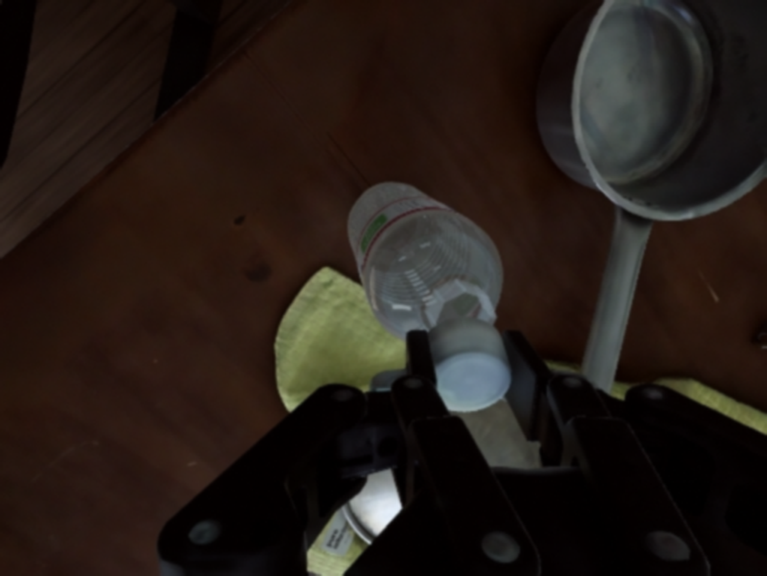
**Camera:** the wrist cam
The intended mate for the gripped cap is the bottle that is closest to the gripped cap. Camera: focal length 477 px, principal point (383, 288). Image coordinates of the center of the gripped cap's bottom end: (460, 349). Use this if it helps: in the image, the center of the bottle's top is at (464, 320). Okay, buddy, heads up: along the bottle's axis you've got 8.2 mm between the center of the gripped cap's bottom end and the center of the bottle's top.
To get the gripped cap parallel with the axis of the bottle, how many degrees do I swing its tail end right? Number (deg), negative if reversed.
7
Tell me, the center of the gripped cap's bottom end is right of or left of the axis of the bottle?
Left
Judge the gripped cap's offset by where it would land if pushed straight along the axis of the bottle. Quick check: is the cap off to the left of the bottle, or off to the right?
It's off to the left.
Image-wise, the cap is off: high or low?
Low
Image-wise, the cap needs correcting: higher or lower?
Higher
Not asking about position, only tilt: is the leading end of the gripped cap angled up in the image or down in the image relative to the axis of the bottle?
Up
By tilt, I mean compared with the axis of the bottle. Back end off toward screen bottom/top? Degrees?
Toward screen bottom, 16°
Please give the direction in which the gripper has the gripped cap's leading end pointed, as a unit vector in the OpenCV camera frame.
[-0.02, -0.56, 0.83]
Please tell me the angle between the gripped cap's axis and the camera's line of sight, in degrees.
42°
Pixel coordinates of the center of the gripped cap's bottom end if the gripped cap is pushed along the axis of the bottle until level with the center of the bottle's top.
(454, 340)
